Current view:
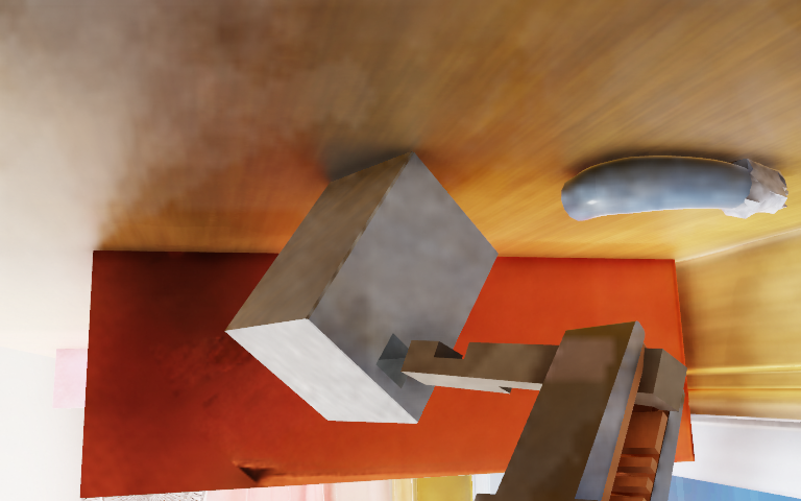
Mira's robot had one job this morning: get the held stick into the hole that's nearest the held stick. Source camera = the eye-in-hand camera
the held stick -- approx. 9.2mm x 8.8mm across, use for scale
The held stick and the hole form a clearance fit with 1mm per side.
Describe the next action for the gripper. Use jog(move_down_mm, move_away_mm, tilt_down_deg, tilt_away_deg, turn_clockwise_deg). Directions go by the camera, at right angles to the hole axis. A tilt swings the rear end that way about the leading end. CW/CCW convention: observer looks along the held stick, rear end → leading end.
jog(-0.8, 0.2, -5, 3, 14)
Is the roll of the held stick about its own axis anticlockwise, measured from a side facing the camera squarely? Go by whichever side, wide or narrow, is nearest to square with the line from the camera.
No
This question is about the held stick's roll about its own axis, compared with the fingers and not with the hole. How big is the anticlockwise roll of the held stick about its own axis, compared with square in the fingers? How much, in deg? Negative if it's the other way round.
17
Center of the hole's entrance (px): [397, 360]
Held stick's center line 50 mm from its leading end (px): [570, 373]
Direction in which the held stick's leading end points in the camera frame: [-0.62, 0.08, 0.78]
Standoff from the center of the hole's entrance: 8.7 mm
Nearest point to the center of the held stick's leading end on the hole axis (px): [418, 359]
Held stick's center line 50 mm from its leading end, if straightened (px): [577, 353]
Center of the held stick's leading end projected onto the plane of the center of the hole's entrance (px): [396, 363]
